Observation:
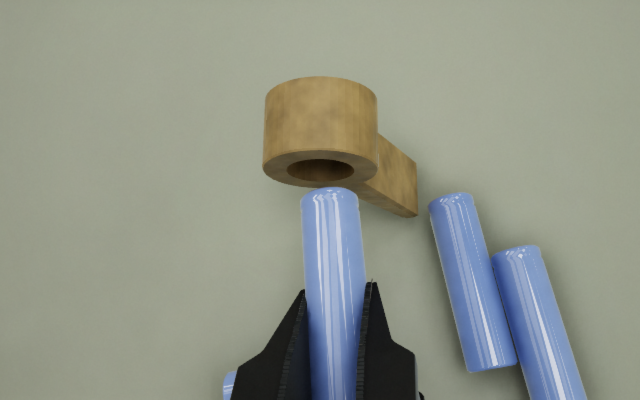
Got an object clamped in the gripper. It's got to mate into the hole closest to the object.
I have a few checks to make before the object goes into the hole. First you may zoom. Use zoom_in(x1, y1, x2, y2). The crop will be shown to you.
zoom_in(120, 20, 500, 400)
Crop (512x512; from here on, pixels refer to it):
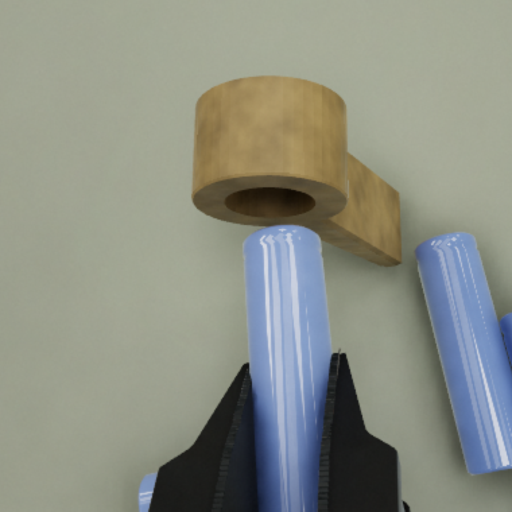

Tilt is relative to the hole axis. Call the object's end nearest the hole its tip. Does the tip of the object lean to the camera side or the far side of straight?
It leans to the far side, by 9°.

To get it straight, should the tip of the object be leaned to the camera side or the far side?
Lean it 9° to the camera side.

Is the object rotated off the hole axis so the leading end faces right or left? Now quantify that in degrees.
Left, 5°

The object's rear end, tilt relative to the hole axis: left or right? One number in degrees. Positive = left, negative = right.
-5

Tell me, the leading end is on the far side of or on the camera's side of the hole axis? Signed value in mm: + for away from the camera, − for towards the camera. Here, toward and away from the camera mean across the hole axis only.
-1.4
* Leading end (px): [281, 240]
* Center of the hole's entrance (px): [269, 203]
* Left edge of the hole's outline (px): [224, 202]
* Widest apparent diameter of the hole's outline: 92 px
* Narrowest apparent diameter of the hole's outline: 30 px
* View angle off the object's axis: 65°
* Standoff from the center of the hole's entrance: 9.4 mm
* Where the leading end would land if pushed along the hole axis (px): [281, 201]
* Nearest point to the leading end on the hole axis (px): [269, 241]
